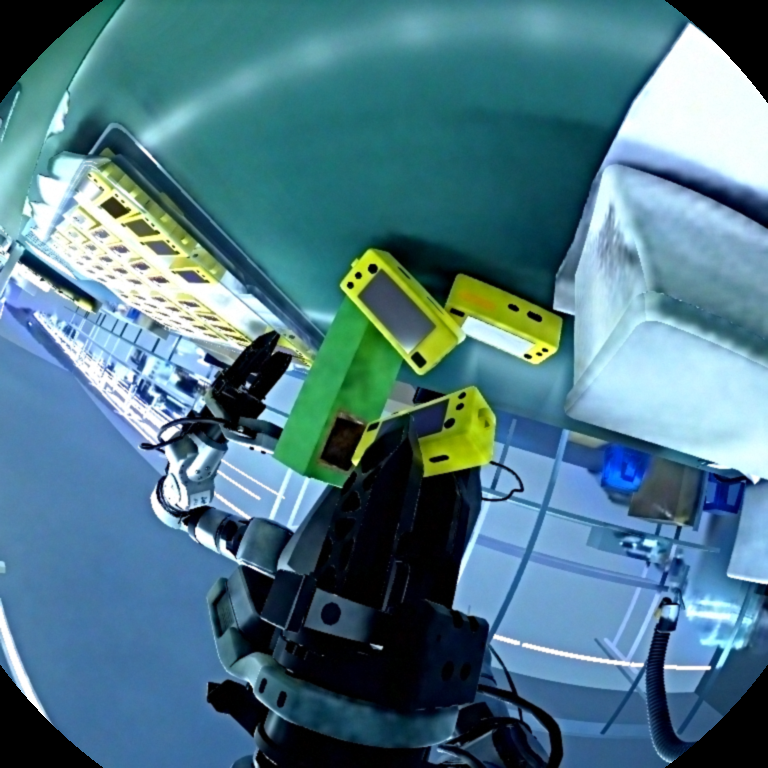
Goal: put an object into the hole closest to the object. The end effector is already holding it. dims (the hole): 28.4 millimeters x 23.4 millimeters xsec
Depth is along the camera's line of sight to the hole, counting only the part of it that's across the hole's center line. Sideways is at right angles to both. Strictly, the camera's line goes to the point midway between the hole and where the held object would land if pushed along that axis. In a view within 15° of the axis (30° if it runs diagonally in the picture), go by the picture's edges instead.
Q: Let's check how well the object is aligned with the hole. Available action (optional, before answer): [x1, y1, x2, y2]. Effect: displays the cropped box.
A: [270, 350, 550, 630]
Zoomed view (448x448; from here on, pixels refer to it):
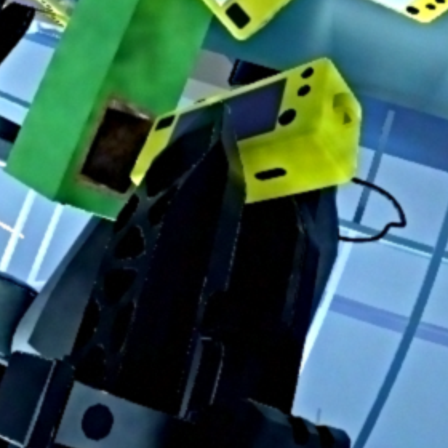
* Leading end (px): [162, 166]
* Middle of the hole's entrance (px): [119, 148]
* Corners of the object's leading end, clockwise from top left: [155, 115], [193, 155], [169, 218], [125, 179]
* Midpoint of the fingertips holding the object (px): [249, 130]
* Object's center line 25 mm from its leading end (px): [227, 149]
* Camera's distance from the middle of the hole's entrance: 17.9 cm
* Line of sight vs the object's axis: 47 degrees
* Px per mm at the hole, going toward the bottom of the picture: 2.9
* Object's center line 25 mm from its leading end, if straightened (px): [225, 188]
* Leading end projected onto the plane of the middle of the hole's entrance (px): [115, 148]
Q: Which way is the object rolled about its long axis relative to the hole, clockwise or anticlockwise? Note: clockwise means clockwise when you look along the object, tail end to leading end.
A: Clockwise
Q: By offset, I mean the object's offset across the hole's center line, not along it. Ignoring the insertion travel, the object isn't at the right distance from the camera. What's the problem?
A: It's too close to the camera.
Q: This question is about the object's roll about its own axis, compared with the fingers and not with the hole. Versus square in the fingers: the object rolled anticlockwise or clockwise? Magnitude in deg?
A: 5 degrees clockwise
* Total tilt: 25 degrees
